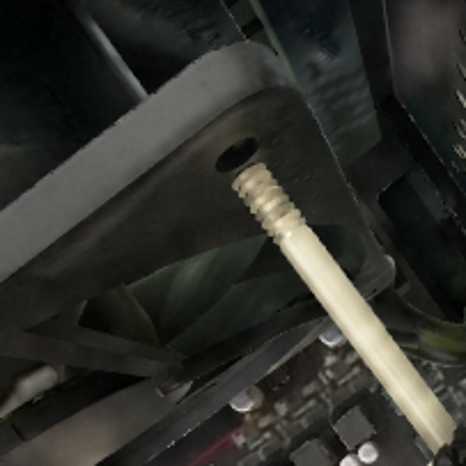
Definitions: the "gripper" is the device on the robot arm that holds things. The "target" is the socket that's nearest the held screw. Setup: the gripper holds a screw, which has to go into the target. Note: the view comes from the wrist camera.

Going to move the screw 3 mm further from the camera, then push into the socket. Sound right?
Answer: Not yet. That move goes the wrong way. Shift the screw 3 mm nearer to the camera. Then push it straight in.
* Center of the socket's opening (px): (237, 154)
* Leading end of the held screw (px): (245, 172)
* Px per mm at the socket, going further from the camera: 5.0
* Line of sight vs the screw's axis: 70 degrees
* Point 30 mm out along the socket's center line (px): (452, 450)
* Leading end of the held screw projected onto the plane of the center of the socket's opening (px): (242, 168)
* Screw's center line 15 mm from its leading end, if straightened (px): (350, 315)
